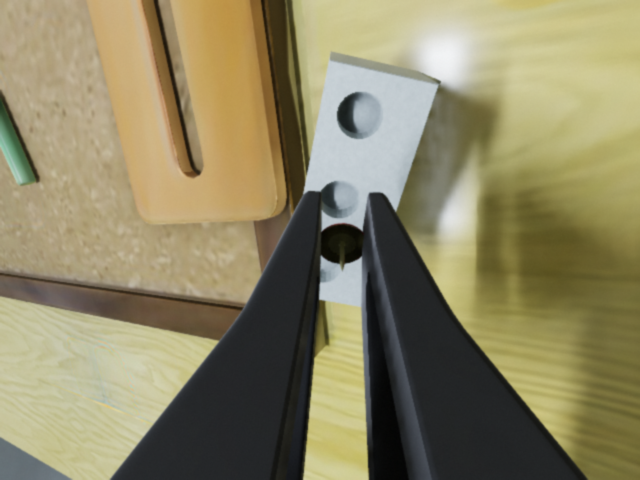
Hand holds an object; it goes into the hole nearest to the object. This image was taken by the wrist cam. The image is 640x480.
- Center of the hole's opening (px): (339, 200)
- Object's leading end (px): (341, 238)
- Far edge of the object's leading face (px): (342, 255)
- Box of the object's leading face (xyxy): [318, 219, 364, 255]
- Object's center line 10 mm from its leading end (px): (342, 268)
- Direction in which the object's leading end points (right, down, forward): [0.04, -0.61, 0.79]
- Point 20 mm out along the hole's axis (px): (339, 231)
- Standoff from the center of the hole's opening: 34 mm
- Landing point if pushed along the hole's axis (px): (339, 182)
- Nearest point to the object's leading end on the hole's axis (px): (340, 260)

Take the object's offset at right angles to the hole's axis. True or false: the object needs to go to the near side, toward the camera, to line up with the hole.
False

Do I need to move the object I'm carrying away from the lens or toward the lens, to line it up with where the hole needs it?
I need to move it away from the lens.

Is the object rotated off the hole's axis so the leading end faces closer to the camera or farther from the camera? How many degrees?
Closer, 8°

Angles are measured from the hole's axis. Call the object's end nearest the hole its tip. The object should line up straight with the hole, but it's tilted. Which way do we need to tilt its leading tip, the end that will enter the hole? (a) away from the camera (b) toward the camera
a
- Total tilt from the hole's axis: 8°
